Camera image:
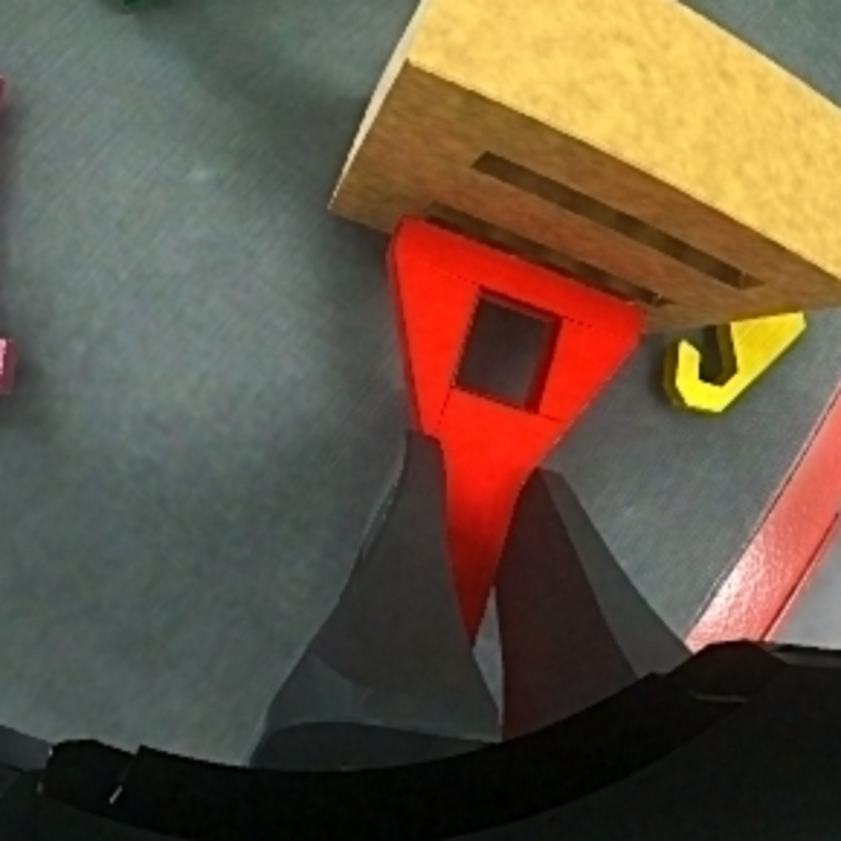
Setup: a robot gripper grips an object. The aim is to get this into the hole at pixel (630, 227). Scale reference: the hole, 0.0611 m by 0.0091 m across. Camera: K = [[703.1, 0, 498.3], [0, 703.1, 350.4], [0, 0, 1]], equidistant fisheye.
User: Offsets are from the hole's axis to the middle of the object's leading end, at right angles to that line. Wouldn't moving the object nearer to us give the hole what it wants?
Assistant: Yes
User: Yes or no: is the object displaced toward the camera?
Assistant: No
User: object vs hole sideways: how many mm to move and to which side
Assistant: 18 mm, right
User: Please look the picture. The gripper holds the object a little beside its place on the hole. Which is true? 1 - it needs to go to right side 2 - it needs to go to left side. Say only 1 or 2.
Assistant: 1
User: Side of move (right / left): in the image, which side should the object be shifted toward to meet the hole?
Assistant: Right
